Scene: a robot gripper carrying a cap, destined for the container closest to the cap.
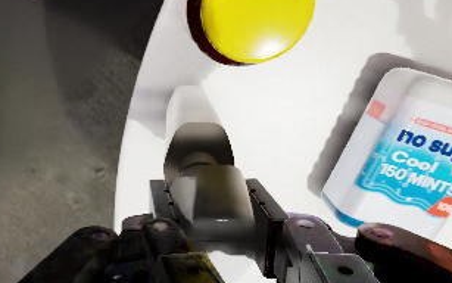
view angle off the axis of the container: 24°
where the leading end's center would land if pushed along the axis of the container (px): [201, 185]

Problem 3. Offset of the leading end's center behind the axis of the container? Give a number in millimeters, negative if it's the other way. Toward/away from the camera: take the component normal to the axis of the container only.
1.9
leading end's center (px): [204, 204]
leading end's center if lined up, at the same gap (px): [205, 200]

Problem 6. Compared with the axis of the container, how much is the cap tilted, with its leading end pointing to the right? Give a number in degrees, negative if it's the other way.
-1
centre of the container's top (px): [201, 181]

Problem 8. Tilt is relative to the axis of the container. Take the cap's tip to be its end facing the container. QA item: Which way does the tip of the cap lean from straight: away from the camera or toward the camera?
The tip leans 27° toward the camera.

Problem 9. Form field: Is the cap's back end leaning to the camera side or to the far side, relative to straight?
The back end leans 27° to the far side.
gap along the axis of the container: 18.6 mm
